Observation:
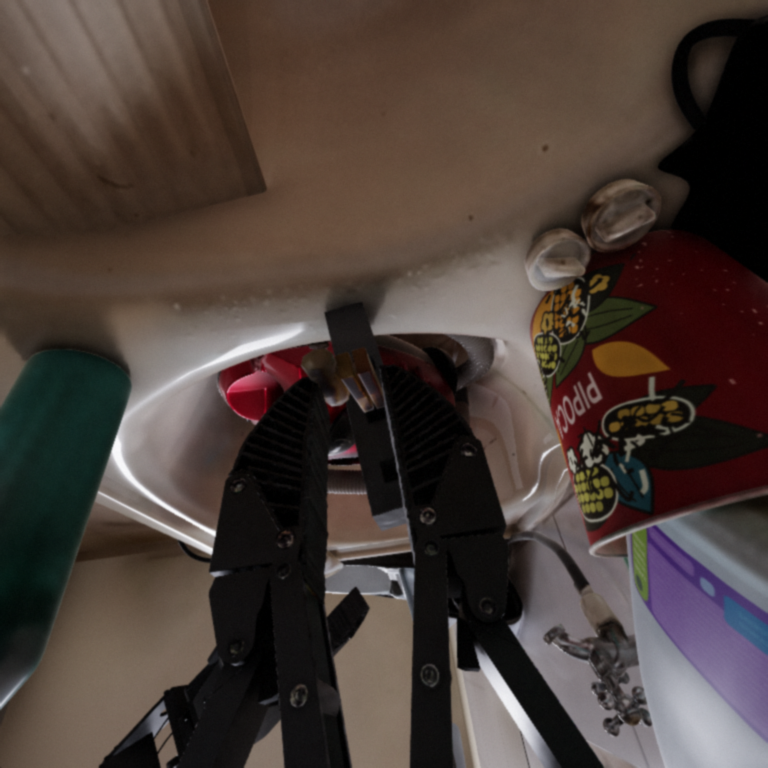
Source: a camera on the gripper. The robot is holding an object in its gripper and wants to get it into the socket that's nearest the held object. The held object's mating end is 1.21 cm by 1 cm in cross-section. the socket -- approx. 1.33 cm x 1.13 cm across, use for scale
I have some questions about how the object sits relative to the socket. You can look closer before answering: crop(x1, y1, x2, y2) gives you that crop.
crop(290, 330, 430, 470)
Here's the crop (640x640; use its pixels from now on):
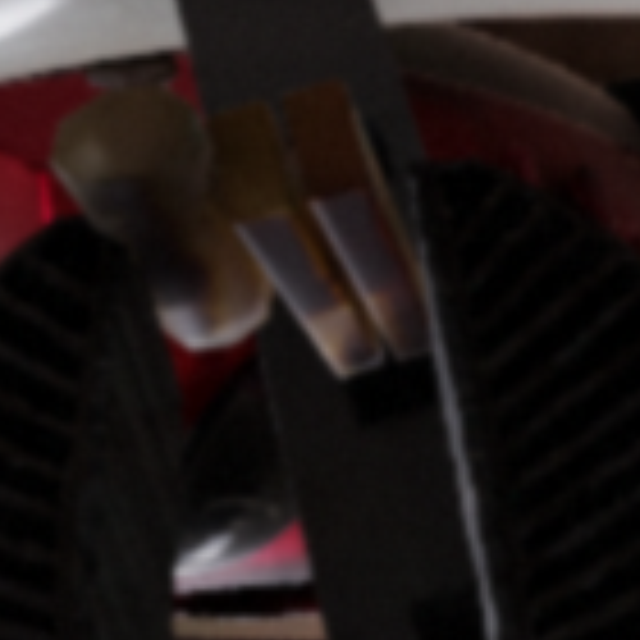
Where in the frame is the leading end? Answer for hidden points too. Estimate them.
(380, 323)
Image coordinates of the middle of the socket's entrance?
(399, 372)
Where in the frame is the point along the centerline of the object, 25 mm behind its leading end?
(344, 254)
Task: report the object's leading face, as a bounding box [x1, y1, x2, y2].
[317, 266, 444, 380]
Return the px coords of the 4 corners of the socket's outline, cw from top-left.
(335, 351), (440, 318), (465, 394), (356, 428)
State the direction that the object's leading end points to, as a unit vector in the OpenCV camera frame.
[0.11, 0.31, 0.94]
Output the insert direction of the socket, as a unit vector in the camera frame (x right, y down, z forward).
[0.16, 0.57, 0.80]
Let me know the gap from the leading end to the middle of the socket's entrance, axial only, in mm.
14
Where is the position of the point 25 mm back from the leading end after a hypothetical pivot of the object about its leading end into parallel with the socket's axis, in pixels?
(333, 187)
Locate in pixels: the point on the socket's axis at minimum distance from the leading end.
(376, 307)
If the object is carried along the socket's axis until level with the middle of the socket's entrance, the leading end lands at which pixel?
(402, 387)
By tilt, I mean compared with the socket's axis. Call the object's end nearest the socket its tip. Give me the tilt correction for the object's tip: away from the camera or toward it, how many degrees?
Toward the camera, 17.2°
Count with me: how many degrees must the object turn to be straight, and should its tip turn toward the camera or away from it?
17.2 degrees, toward the camera.
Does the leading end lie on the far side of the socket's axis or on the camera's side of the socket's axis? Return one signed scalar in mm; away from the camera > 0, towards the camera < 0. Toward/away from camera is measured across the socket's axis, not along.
-2
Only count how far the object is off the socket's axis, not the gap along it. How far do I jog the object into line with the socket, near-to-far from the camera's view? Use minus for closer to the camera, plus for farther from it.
+2 mm
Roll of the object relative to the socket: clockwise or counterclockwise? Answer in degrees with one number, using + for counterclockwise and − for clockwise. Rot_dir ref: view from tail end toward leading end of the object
-2.0
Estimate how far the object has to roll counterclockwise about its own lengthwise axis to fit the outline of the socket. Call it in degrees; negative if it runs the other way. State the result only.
2.0
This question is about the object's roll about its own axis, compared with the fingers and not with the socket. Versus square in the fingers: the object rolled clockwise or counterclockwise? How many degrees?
6.9 degrees counterclockwise
